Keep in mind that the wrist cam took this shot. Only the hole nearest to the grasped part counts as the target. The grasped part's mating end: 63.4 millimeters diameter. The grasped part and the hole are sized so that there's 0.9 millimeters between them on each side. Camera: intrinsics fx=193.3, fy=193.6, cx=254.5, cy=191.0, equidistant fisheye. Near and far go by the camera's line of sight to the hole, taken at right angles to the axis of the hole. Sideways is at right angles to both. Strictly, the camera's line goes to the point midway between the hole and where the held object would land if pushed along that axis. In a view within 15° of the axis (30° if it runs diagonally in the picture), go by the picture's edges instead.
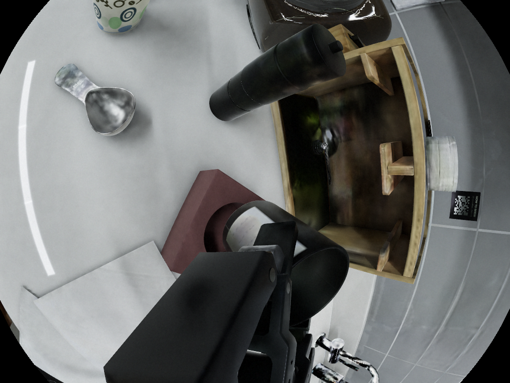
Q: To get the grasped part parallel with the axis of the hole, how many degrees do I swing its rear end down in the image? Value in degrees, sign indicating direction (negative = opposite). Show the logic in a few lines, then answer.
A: Leading end at [255, 232]
50 mm back along its center line: [283, 262]
If it were straight, that would be at [296, 246]
The difference has a component of 19.7 px down in the image
At about 1.39 px/mm, that's 19.7 / 1.39 = 14.2 mm
Its rear end leans asin(14.2 / 50) = 16° that way, so its leading end points up in the image
Final answer: -16

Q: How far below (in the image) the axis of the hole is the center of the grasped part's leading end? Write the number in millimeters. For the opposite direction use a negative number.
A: -10.2

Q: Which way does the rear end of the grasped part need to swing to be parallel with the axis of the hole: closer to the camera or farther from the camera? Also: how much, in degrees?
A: 6° farther

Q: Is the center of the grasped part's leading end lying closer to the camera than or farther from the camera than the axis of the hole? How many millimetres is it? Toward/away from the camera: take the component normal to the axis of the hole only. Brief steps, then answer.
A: Leading end at [255, 232], hole at [234, 235]
Gap along the axis ≈ 21.4 mm
Pushed straight in, it lands at [242, 227]
Its miss has a component of 3.9 px farther from the camera
Scale that way ≈ 0.83 px/mm
Offset = 3.9 / 0.83 = 4.7 mm
Final answer: 4.7 mm farther

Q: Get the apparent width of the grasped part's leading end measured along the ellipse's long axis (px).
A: 67

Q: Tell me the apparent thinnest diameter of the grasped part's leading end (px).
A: 54

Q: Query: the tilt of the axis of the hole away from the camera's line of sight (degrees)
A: 35

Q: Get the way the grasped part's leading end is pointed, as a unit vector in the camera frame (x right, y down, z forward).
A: [-0.40, -0.27, 0.88]
